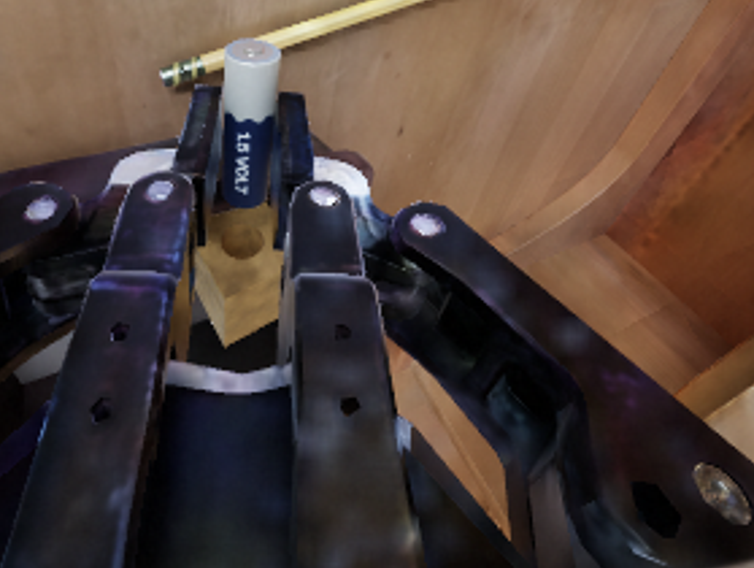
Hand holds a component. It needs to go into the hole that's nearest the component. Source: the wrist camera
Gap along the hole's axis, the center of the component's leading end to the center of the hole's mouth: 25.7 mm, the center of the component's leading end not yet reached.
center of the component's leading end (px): [245, 192]
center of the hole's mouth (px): [242, 241]
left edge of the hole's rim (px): [220, 240]
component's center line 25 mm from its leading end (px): [248, 128]
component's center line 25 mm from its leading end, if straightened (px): [248, 130]
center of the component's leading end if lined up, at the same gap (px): [244, 189]
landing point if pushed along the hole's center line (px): [243, 244]
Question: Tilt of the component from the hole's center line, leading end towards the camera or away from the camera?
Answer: towards
